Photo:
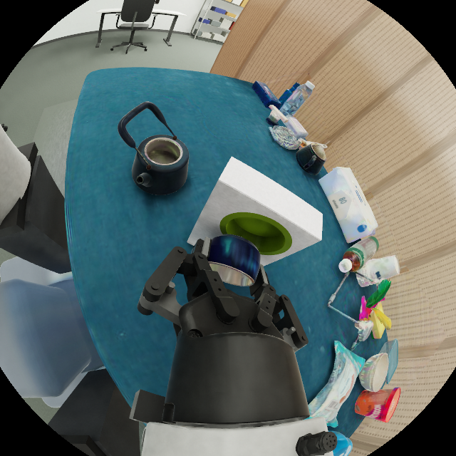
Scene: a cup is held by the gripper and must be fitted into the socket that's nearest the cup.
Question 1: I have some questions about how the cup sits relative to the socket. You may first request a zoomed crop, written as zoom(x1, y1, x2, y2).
zoom(170, 180, 330, 340)
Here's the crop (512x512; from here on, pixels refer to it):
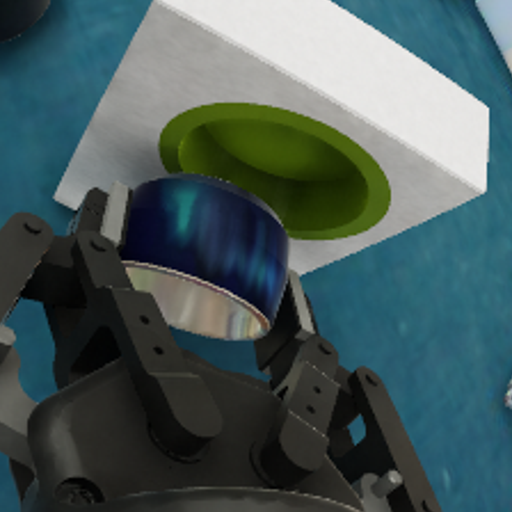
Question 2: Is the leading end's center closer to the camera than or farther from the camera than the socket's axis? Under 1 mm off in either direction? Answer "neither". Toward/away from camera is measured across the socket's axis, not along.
Farther
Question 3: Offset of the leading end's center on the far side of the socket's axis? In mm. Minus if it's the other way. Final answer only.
20.3
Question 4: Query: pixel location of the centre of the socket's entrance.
(271, 181)
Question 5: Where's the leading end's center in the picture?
(213, 211)
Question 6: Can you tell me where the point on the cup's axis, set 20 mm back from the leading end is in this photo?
(195, 261)
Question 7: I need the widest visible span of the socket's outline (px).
197
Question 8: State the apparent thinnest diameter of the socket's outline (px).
101
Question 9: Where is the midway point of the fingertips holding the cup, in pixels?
(194, 250)
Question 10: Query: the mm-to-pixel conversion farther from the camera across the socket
1.5
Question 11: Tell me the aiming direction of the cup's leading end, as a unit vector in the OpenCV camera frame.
[0.32, -0.81, 0.50]
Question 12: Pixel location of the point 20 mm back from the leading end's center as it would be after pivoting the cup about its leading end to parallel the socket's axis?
(195, 261)
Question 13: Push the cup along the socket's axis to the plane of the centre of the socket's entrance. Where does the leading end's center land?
(219, 194)
